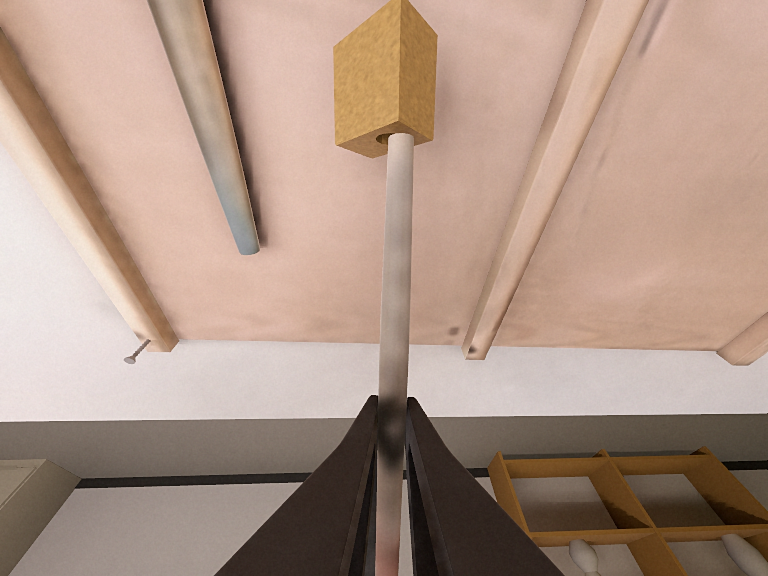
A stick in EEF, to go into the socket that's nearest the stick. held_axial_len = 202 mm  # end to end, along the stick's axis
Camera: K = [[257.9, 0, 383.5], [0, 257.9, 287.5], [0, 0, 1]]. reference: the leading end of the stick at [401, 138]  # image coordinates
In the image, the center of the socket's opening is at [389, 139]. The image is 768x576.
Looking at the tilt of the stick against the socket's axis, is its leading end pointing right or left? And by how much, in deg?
Right, 1 degree
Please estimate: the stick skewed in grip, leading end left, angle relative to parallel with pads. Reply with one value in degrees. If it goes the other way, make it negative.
0
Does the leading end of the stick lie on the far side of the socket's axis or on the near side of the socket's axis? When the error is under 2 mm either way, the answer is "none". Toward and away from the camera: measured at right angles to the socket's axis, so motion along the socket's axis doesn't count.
Near side
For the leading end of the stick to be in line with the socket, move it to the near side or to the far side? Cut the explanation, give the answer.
Far side
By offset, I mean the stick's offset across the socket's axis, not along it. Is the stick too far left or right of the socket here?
right
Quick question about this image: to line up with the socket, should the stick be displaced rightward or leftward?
It should be displaced leftward.
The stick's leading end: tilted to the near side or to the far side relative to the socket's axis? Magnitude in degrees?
Near side, 1 degree
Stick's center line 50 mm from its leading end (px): [396, 294]
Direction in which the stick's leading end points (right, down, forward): [0.02, -0.98, -0.18]
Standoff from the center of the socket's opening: 3 mm
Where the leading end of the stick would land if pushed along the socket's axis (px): [401, 128]
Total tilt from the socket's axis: 1 degree
